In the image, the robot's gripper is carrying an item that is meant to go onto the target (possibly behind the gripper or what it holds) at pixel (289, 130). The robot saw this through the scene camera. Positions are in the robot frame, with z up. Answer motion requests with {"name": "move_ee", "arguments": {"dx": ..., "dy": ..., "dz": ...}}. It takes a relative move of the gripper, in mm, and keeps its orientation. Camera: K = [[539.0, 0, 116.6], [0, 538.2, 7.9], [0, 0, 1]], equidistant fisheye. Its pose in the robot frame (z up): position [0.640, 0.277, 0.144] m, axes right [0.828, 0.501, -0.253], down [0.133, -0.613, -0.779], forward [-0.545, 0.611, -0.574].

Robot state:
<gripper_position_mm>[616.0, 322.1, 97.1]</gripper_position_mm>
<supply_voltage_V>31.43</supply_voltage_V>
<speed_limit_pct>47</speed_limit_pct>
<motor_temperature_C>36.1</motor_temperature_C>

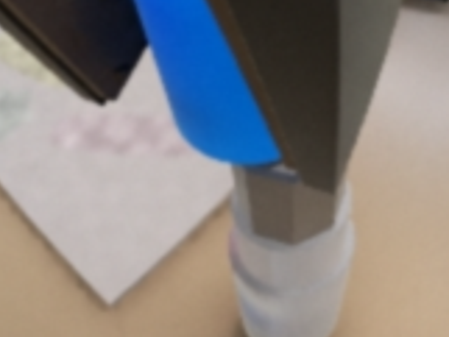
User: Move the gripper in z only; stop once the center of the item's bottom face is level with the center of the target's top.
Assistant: {"name": "move_ee", "arguments": {"dx": 0.0, "dy": 0.0, "dz": -5.0}}
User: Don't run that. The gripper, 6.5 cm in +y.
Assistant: {"name": "move_ee", "arguments": {"dx": 0.0, "dy": 65.0, "dz": 0.0}}
